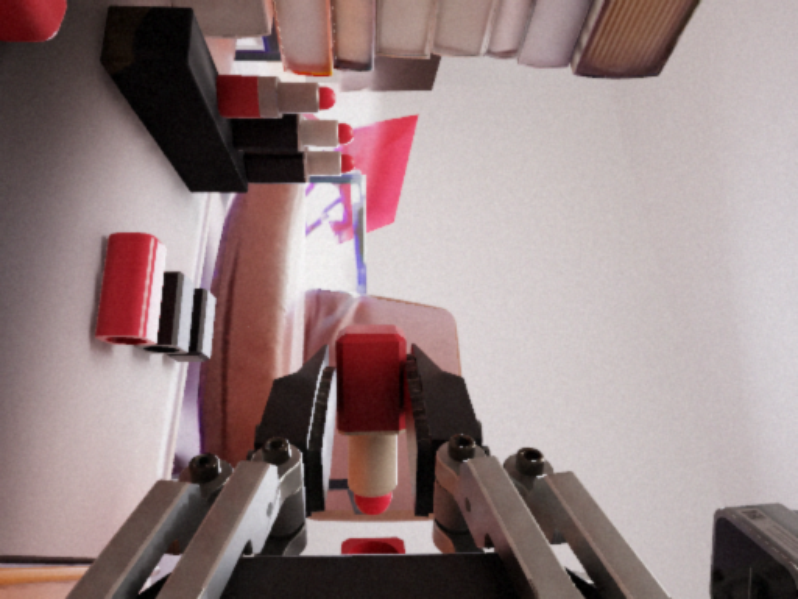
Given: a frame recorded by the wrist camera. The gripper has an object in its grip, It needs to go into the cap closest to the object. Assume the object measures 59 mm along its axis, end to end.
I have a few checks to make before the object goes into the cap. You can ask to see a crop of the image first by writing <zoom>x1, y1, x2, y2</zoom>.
<zoom>250, 309, 540, 599</zoom>
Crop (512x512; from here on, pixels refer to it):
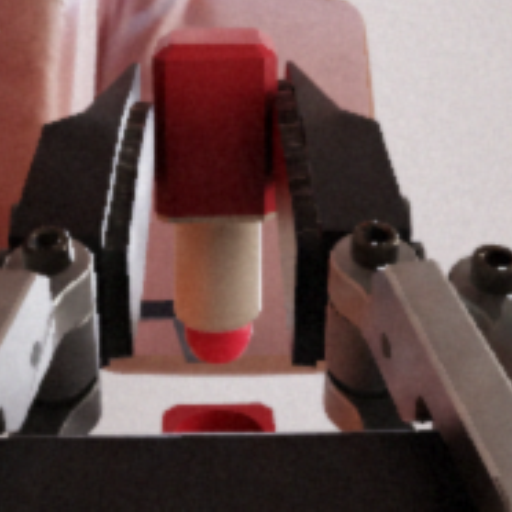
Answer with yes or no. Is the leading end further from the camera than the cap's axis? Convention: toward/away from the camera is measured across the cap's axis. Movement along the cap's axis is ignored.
yes
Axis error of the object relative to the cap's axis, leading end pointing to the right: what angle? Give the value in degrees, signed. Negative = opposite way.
0
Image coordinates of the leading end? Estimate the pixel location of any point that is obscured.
[218, 358]
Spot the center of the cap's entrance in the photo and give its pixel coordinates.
[218, 437]
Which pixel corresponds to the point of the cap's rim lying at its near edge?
[218, 468]
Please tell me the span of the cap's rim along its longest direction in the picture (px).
93 px
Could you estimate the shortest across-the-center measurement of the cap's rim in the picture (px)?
58 px
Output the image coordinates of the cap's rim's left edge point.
[171, 439]
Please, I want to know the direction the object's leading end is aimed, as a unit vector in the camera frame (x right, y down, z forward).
[0.00, 0.99, 0.13]
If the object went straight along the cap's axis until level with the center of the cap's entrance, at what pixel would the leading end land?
[218, 422]
